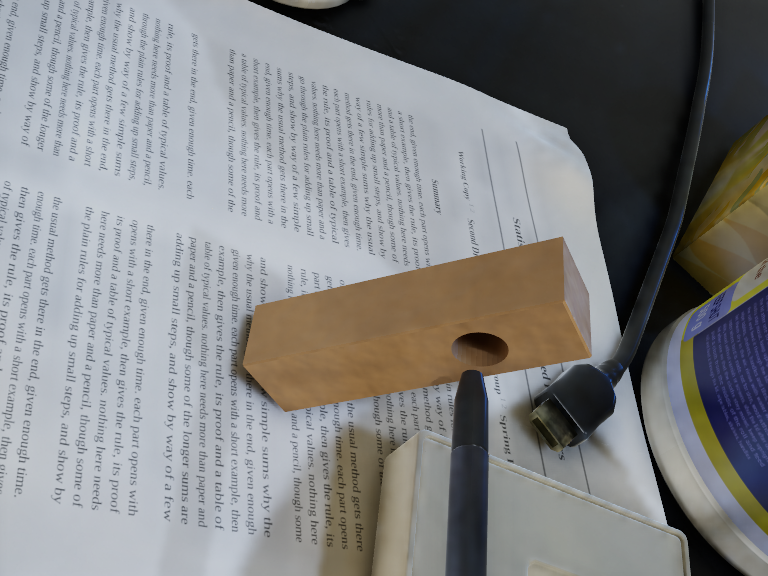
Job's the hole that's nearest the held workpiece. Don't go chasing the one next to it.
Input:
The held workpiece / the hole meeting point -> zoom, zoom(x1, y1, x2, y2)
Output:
zoom(390, 290, 580, 480)
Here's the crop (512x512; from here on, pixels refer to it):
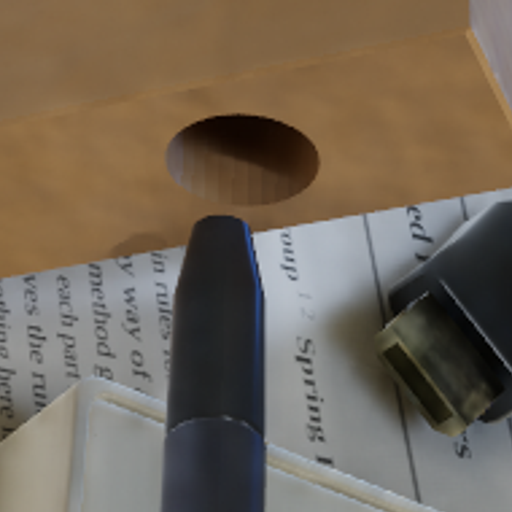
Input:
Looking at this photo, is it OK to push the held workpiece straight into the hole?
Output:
Yes. It's lined up and straight, so push it straight in.
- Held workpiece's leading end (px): [221, 222]
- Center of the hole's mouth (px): [242, 161]
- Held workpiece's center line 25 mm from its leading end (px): [213, 480]
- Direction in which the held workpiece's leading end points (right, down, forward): [0.08, -0.77, 0.63]
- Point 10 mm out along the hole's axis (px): [238, 257]
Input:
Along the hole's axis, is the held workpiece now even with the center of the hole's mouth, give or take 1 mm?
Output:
No
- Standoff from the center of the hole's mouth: 5.5 mm
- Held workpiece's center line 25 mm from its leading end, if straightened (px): [209, 479]
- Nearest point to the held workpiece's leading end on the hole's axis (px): [240, 213]
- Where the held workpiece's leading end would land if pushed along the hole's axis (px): [224, 170]
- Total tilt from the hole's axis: 0.7 deg
